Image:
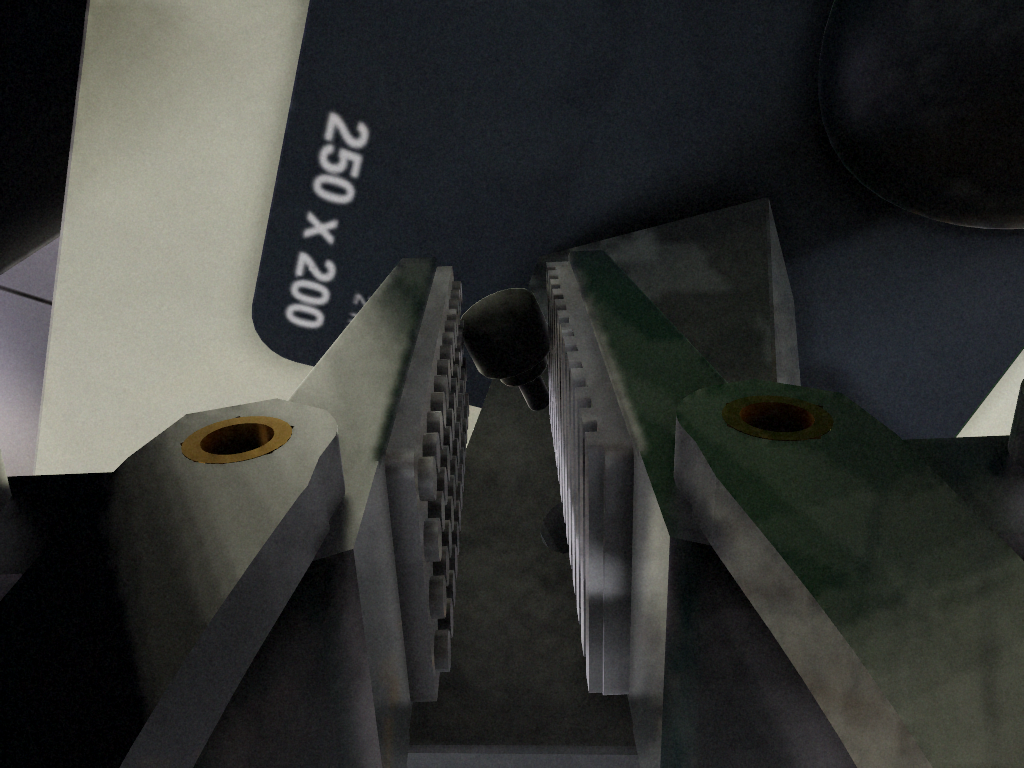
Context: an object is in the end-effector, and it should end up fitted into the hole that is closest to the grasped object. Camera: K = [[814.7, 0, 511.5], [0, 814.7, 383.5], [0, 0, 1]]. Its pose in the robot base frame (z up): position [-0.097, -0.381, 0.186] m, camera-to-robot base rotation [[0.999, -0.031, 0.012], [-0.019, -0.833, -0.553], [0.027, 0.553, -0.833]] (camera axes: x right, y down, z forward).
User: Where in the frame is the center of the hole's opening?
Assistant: (577, 522)
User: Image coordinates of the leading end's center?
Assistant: (541, 404)
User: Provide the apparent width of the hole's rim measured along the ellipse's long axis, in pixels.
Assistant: 79 px
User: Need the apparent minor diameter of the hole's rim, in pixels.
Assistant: 54 px
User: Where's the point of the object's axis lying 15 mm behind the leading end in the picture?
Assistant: (498, 317)
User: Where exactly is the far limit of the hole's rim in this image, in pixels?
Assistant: (566, 498)
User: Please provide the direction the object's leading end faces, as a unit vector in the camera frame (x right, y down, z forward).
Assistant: [0.39, 0.76, 0.53]
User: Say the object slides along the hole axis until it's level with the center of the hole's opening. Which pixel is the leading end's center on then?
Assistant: (588, 502)
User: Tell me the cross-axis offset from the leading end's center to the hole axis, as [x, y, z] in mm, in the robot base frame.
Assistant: [-1.9, -0.8, 3.4]
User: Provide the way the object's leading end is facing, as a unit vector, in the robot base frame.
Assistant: [0.37, -0.93, -0.01]
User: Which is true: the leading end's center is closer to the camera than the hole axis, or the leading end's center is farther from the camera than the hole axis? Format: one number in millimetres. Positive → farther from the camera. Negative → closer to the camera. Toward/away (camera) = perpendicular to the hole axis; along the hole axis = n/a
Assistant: 2.9
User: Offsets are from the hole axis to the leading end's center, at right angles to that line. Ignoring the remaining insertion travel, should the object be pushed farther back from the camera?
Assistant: No.
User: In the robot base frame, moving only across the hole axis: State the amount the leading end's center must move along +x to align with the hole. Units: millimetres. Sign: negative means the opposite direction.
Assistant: -1.9
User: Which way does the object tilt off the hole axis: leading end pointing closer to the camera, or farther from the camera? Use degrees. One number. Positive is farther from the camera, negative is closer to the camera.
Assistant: 0
